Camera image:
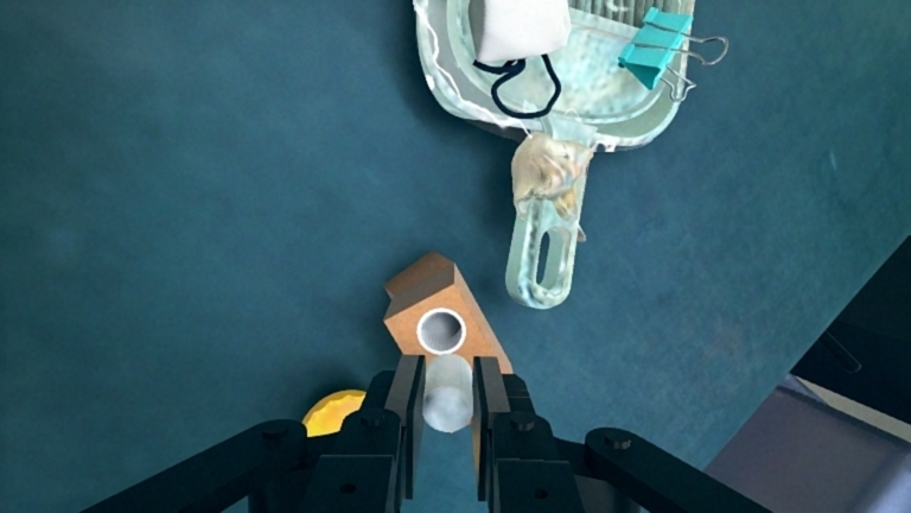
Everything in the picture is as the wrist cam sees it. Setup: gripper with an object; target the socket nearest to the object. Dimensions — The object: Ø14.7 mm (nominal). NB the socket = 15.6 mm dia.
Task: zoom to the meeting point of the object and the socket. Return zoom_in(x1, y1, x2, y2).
zoom_in(340, 290, 520, 470)
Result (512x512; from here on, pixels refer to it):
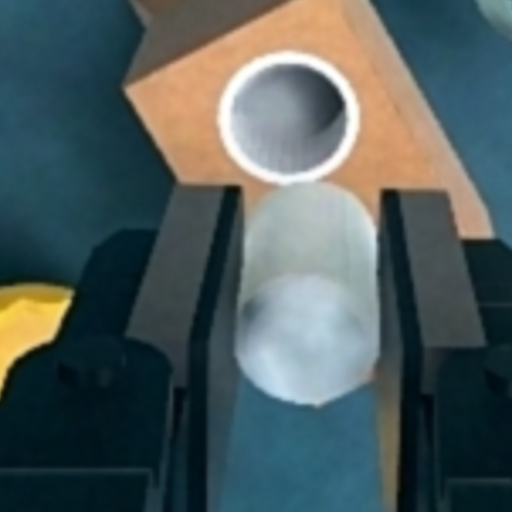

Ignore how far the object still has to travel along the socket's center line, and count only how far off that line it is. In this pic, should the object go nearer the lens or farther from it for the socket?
Nearer

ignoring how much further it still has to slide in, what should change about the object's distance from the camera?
make it closer

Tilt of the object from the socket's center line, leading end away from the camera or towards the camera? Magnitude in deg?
towards, 6°

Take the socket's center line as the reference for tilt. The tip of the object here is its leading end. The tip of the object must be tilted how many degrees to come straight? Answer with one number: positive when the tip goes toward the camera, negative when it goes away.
-6°

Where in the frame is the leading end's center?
x=309, y=234

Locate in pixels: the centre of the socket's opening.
x=288, y=118

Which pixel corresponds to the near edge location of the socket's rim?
x=292, y=62

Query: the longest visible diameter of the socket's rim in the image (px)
118 px

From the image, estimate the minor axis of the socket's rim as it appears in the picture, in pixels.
111 px

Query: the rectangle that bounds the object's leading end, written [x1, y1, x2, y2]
[243, 175, 375, 292]

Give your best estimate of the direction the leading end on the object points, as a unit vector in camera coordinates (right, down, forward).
[0.00, -0.30, 0.95]

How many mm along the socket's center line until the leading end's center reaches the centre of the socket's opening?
33.1 mm

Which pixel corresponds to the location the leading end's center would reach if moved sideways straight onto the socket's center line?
x=280, y=219

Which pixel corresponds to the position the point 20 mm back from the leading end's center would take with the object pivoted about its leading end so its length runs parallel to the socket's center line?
x=306, y=319

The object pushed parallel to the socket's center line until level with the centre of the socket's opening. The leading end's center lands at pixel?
x=313, y=131
